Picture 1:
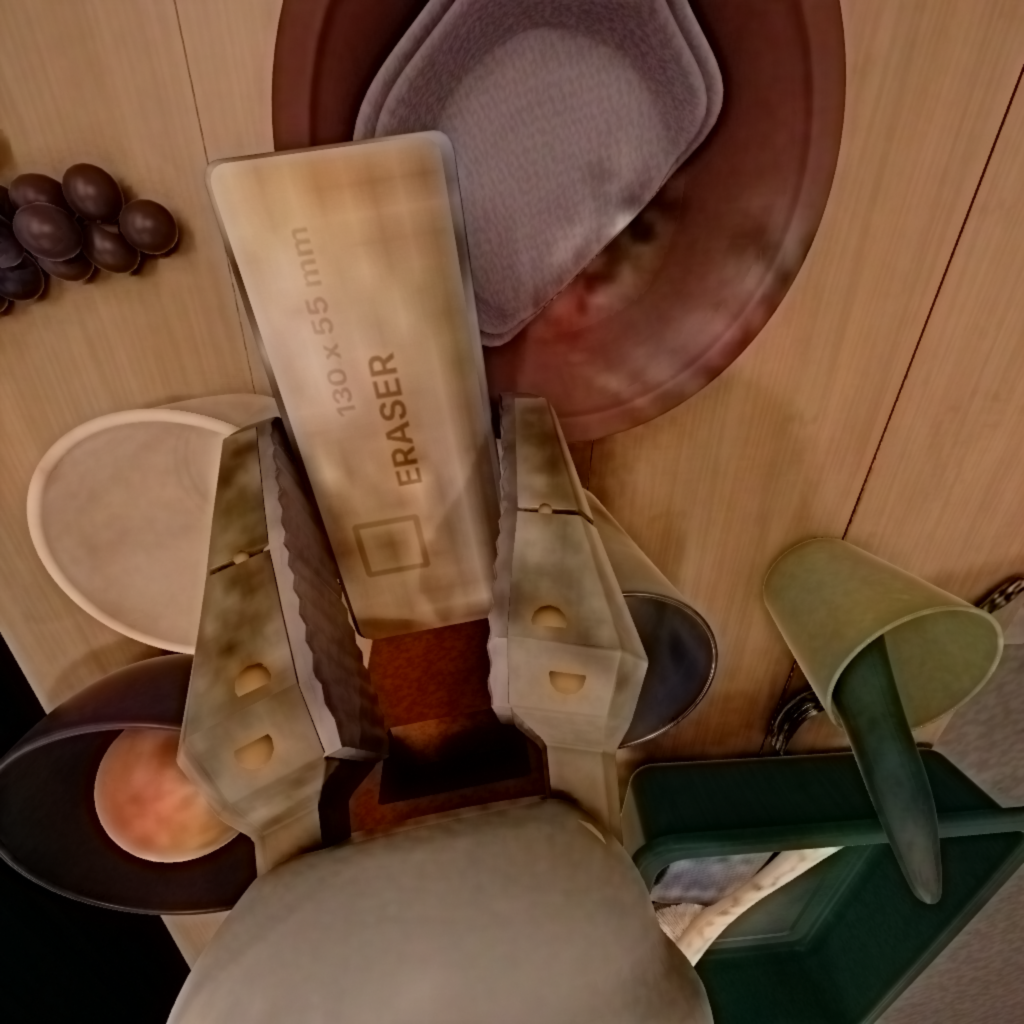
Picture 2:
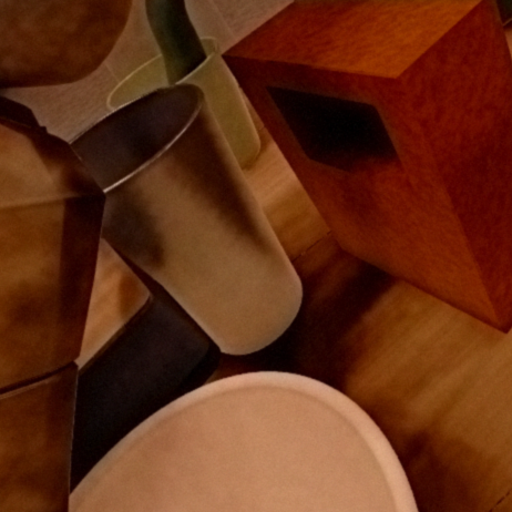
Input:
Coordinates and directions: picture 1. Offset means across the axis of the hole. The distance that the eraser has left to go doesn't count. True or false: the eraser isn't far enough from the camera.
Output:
False
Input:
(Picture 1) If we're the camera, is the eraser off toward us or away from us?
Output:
away from us
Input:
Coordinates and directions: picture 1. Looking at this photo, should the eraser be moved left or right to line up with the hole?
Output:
It should be moved left.
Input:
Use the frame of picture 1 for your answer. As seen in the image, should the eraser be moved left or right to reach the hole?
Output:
Left
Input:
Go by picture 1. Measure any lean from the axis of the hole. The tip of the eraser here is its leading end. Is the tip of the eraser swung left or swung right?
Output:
It's swung left.
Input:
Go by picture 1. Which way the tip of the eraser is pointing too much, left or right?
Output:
It points too much to the left.
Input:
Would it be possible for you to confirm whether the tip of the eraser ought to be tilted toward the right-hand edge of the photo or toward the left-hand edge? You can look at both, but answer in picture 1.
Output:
It ought to be tilted toward the right-hand edge.
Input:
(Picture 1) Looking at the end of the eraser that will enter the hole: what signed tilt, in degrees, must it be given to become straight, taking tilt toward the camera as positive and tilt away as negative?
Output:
-4.8°
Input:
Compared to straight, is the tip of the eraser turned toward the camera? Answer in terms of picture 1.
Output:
Yes
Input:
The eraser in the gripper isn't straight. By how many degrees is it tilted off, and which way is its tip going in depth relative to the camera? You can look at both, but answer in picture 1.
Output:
4.8°, tip toward the camera
